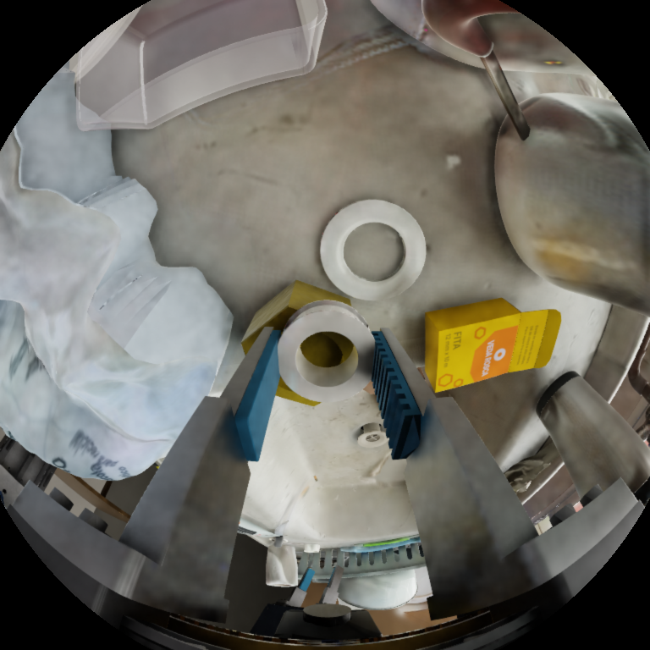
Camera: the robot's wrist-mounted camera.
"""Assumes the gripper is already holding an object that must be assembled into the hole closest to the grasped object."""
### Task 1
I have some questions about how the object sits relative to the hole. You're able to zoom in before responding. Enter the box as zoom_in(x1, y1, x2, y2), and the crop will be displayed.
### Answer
zoom_in(200, 210, 430, 440)
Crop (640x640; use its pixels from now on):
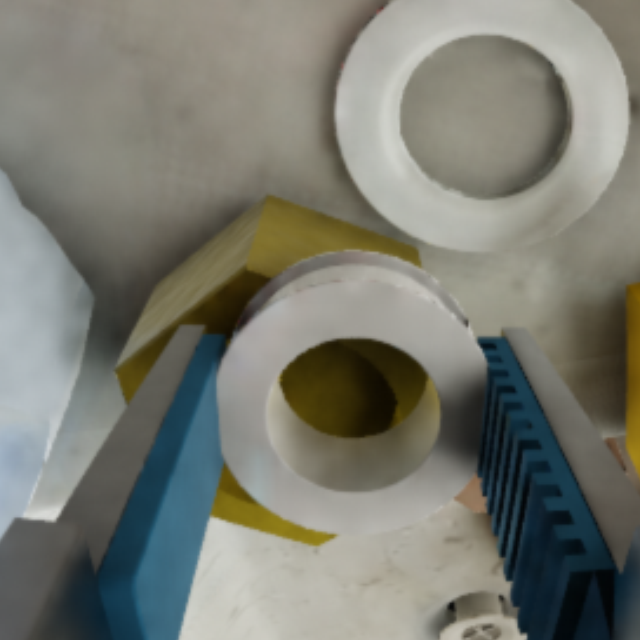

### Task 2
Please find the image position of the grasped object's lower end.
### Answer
[353, 371]

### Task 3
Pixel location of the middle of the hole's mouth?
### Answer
[285, 428]

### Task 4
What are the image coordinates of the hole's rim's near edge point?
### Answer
[289, 329]

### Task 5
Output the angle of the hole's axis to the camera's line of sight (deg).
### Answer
39

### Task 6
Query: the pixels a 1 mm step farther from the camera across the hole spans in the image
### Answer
4.8

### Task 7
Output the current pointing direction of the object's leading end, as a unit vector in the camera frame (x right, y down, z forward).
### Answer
[0.00, -0.33, 0.95]

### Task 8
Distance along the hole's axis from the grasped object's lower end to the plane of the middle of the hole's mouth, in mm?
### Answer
4.0 mm

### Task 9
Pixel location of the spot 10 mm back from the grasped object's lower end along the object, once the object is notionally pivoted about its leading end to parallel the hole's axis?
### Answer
[353, 412]

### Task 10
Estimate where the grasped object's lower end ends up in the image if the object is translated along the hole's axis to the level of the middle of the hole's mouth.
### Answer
[353, 356]

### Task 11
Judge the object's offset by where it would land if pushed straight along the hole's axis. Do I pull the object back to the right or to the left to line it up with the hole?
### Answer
left

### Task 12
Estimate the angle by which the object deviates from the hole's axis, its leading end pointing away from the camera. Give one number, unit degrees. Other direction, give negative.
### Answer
11

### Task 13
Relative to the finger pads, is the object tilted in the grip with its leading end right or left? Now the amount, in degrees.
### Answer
0 degrees

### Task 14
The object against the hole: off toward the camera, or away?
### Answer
toward the camera

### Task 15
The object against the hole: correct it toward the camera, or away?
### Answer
away

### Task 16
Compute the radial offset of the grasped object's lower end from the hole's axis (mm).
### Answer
17.7
